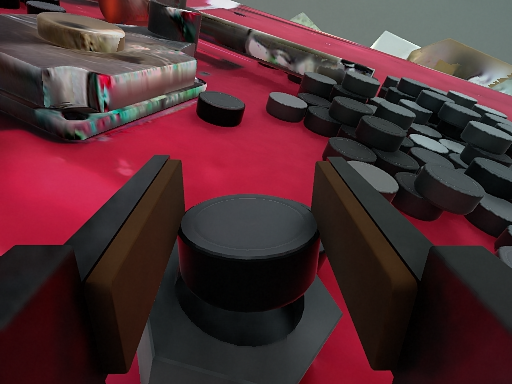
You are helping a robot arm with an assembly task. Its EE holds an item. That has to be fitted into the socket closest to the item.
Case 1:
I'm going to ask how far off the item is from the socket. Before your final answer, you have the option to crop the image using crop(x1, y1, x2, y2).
crop(130, 104, 410, 384)
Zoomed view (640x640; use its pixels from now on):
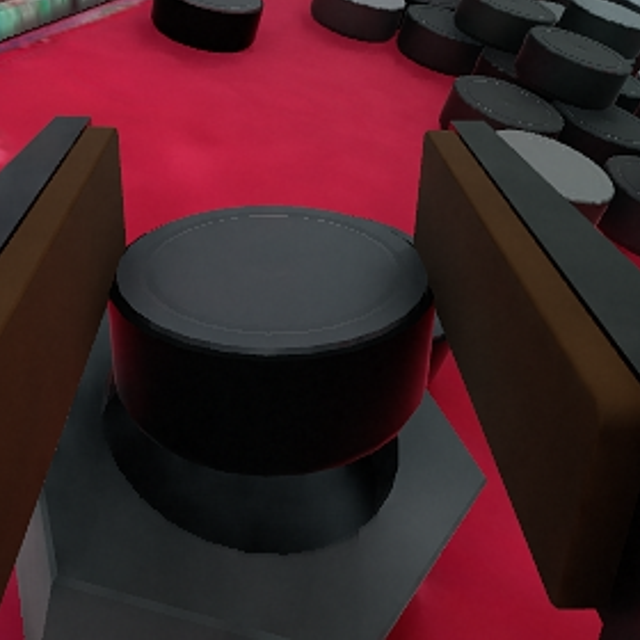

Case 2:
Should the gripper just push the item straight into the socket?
Not yet. Swing the item's rear end 16° right and 8° closer to the camera, pivoting on its bottom. Then push it straight in.

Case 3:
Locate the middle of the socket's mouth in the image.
(255, 410)

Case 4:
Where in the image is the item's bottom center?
(271, 373)

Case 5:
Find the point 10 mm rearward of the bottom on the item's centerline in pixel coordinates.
(272, 296)

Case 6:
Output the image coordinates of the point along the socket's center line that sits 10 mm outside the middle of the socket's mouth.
(276, 350)

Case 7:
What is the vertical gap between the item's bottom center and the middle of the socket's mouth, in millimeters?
6

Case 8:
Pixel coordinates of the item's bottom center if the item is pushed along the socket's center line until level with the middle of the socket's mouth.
(258, 409)

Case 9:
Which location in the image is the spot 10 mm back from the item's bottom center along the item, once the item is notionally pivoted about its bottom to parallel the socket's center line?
(294, 308)
